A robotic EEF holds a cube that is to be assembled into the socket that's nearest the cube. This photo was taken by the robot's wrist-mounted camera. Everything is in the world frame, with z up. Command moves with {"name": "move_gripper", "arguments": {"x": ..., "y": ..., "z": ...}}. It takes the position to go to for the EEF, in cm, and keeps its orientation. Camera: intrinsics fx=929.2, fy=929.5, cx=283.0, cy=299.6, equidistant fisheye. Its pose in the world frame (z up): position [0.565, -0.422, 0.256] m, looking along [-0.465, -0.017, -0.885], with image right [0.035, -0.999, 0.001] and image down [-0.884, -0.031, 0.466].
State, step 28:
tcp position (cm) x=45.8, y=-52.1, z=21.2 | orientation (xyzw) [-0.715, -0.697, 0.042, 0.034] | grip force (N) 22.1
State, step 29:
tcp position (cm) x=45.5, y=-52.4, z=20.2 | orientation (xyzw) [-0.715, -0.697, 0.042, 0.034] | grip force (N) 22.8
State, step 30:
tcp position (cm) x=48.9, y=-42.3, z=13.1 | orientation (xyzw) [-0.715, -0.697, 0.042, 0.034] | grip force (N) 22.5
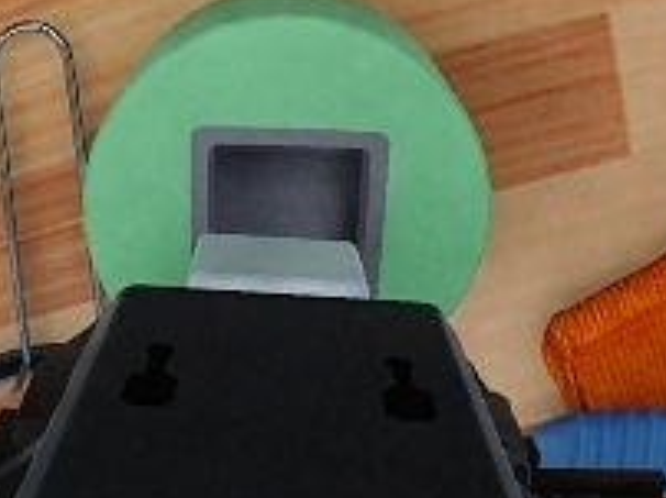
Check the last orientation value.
[-0.715, -0.697, 0.042, 0.034]

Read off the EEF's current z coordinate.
13.1 cm

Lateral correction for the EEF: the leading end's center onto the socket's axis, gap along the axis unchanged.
{"name": "move_gripper", "arguments": {"x": 50.0, "y": -42.5, "z": 13.1}}

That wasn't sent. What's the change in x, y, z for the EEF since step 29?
x=3.4, y=10.1, z=-7.1

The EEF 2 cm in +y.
{"name": "move_gripper", "arguments": {"x": 48.9, "y": -40.3, "z": 13.1}}
